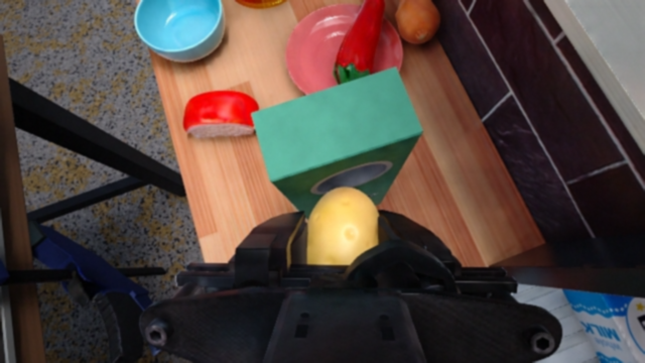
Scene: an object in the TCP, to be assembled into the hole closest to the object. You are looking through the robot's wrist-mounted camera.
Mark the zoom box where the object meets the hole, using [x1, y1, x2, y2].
[290, 140, 440, 290]
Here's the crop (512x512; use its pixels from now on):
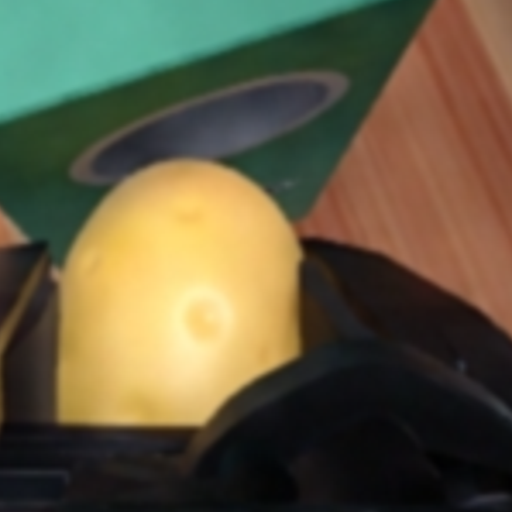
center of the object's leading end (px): (193, 162)
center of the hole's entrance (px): (209, 131)
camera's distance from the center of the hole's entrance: 14.4 cm
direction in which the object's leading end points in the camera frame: [0.08, -0.97, 0.24]
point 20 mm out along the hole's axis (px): (261, 281)
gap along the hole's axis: 3 mm
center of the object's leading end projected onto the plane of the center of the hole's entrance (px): (185, 140)
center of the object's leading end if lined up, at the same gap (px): (217, 153)

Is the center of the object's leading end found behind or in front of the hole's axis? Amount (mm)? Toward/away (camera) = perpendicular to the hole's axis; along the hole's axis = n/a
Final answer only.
0 mm

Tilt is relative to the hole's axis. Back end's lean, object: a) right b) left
b

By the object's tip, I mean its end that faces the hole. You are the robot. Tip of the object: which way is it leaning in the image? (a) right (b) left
a
